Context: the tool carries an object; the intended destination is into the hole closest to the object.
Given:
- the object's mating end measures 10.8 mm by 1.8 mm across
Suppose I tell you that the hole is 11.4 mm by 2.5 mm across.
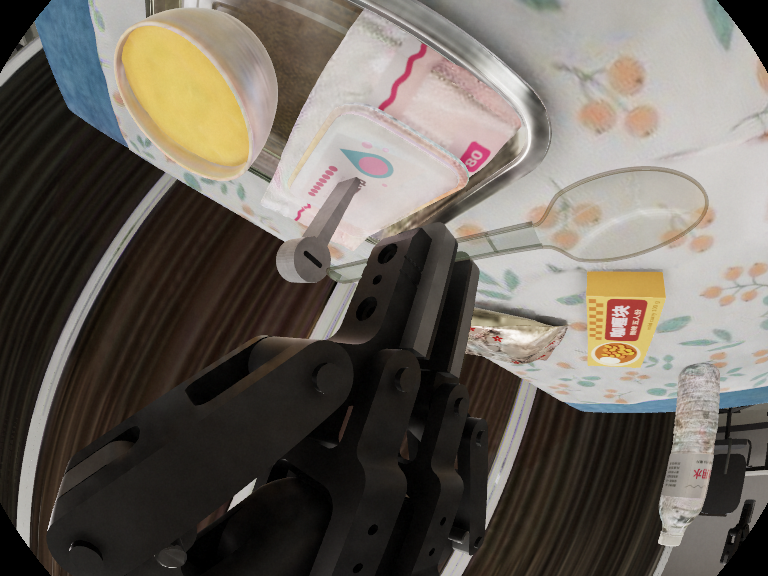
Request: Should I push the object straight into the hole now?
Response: Not yet. Swing the object's back end 8.3° down in the image and 2.2° away from the camera, pivoting on its leading end. Move the object 8 mm up in the image and 5 mm towards the camera. Then slide it straight in.
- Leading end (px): [330, 277]
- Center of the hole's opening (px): [313, 259]
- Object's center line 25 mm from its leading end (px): [370, 267]
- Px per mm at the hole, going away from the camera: 1.9
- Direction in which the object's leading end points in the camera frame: [-0.72, 0.11, 0.69]
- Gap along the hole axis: 6 mm
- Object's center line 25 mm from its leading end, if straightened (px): [373, 277]
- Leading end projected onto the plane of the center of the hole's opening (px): [321, 277]
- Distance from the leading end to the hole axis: 9 mm
